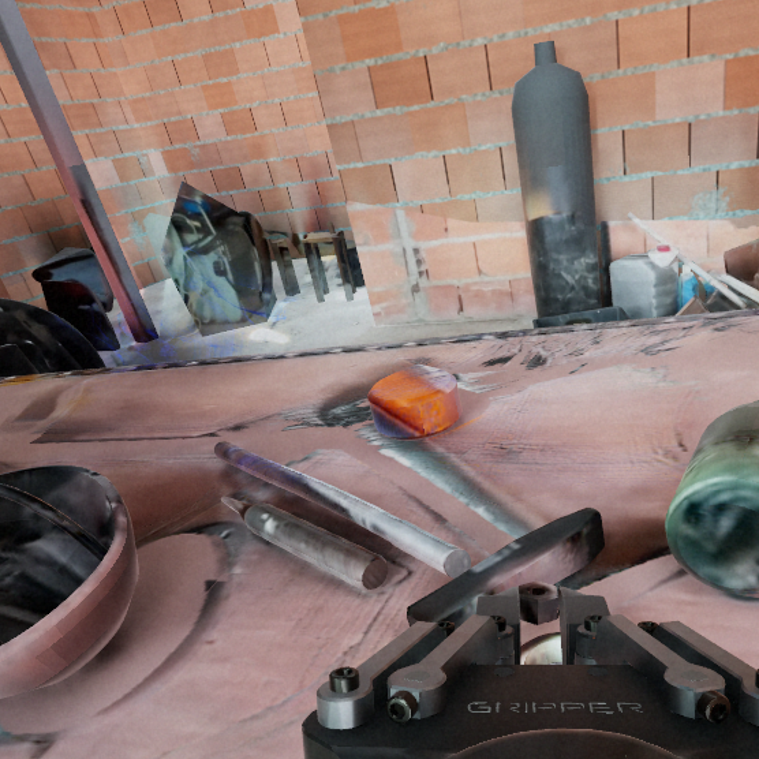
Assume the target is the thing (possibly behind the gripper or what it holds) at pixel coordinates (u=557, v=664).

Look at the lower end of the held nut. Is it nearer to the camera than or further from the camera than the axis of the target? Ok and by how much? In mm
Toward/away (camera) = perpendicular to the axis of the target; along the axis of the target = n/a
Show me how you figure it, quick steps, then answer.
Lower end at (537, 615), target at (557, 664)
Gap along the axis ≈ 28.9 mm
Pushed straight in, it lands at (545, 672)
Its miss has a component of 7.2 px nearer to the camera
Scale that way ≈ 1.95 px/mm
Offset = 7.2 / 1.95 = 3.7 mm
Answer: nearer, 3.7 mm
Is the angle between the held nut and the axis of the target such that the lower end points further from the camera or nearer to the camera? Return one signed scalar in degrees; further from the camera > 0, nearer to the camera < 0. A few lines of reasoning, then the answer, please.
If it were straight, the held nut would be seen about 49° from end-on
It's seen about 60° from end-on
Its upper end leans 60 - 49 = 11° further from the camera, so its lower end points nearer to the camera
Answer: -11
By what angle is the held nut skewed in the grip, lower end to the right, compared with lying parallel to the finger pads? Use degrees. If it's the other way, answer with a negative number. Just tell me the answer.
0
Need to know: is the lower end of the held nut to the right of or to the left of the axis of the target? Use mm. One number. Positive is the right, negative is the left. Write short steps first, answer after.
Lower end at (537, 615), target at (557, 664)
Gap along the axis ≈ 28.9 mm
Pushed straight in, it lands at (545, 672)
Its miss has a component of 13.2 px to the left
Scale that way ≈ 2.64 px/mm
Offset = 13.2 / 2.64 = 5.0 mm
Answer: -5.0
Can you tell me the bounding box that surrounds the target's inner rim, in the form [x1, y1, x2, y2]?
[524, 640, 591, 689]
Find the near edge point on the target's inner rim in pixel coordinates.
(561, 689)
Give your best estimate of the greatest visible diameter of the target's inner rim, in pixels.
66 px
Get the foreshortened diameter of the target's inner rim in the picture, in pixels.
48 px
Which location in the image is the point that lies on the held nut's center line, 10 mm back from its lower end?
(537, 590)
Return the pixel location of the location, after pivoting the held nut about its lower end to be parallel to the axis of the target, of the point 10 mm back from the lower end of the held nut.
(533, 593)
